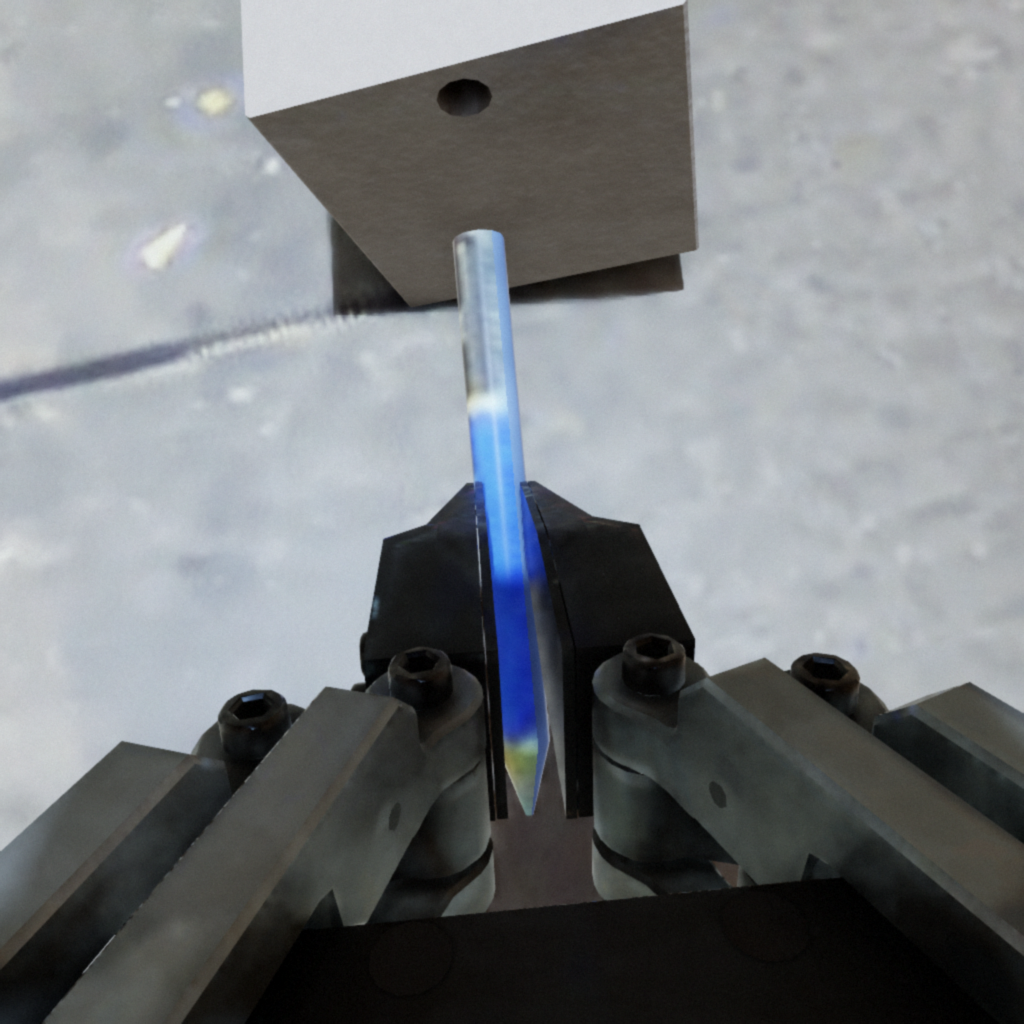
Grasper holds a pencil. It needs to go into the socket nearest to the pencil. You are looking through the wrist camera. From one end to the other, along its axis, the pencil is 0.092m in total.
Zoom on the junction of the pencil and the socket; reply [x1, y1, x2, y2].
[220, 0, 760, 540]
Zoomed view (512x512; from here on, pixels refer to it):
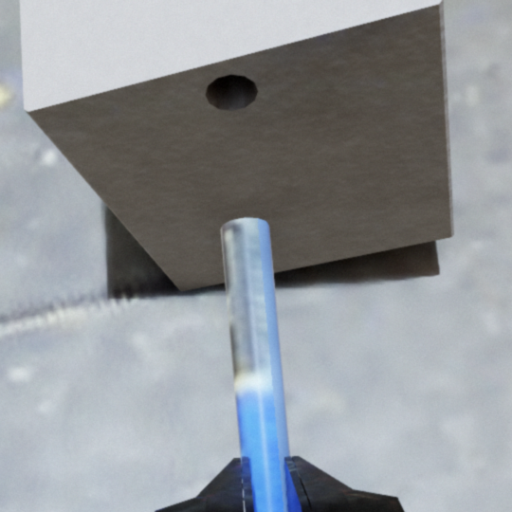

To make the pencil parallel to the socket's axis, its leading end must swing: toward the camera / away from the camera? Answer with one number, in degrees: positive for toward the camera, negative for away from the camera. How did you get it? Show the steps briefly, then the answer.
Leading end at (244, 227)
30 mm back along its center line: (260, 400)
If it were straight, that would be at (260, 394)
The difference has a component of 7.4 px away from the camera
At about 1.85 px/mm, that's 7.4 / 1.85 = 4.0 mm
Its back end leans asin(4.0 / 30) = 8° that way, so its leading end points toward the camera
=> -8

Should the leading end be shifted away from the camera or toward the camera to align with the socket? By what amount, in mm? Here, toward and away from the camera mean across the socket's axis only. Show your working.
Leading end at (244, 227), socket at (231, 93)
Gap along the axis ≈ 24.8 mm
Pushed straight in, it lands at (232, 100)
Its miss has a component of 6.9 px away from the camera
Scale that way ≈ 3.84 px/mm
Offset = 6.9 / 3.84 = 1.8 mm
=> 1.8 mm toward

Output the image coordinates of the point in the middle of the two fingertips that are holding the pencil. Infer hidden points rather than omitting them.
(265, 469)

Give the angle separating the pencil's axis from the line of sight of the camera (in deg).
68

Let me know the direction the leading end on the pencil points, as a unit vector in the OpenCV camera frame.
[-0.09, -0.99, 0.07]

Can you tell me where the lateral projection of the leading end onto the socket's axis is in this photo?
(244, 222)

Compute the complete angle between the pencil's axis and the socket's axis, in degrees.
8
